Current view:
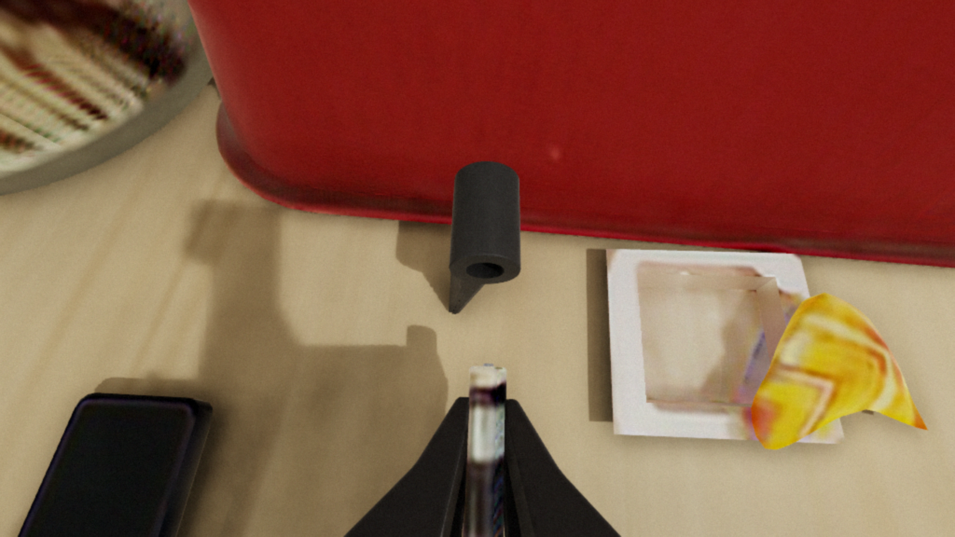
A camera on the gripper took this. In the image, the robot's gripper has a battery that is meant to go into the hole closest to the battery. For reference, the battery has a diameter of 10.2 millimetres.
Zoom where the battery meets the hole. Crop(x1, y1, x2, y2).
crop(360, 230, 660, 530)
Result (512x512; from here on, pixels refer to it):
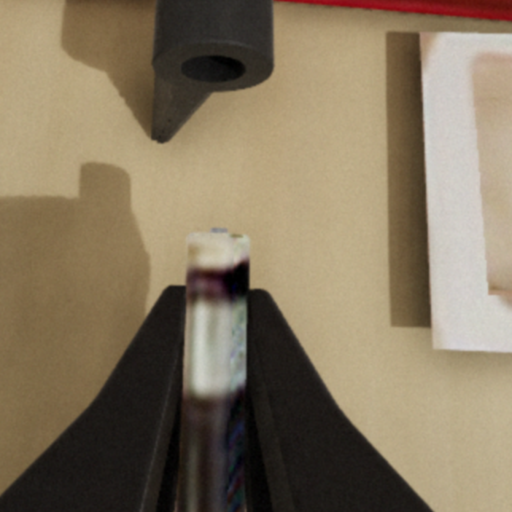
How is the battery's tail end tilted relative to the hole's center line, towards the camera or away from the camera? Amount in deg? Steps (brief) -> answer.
If it were straight, the battery would be seen about 79° from end-on
It's seen about 87° from end-on
Its tail end leans 87 - 79 = 8° away from the camera, so its leading end points towards the camera
So: 8° away
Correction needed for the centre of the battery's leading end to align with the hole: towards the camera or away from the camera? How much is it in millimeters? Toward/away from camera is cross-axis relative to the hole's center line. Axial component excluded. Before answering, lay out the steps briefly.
Leading end at [218, 228], hole at [212, 69]
Gap along the axis ≈ 28.5 mm
Pushed straight in, it lands at [221, 68]
Its miss has a component of 0.8 px towards the camera
Scale that way ≈ 2.26 px/mm
Offset = 0.8 / 2.26 = 0.4 mm
So: 0.4 mm away
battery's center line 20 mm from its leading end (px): [214, 360]
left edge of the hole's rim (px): [179, 68]
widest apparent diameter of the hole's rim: 66 px
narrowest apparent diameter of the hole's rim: 27 px
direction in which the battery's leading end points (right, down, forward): [0.04, -0.96, 0.29]
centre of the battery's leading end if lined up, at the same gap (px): [209, 228]
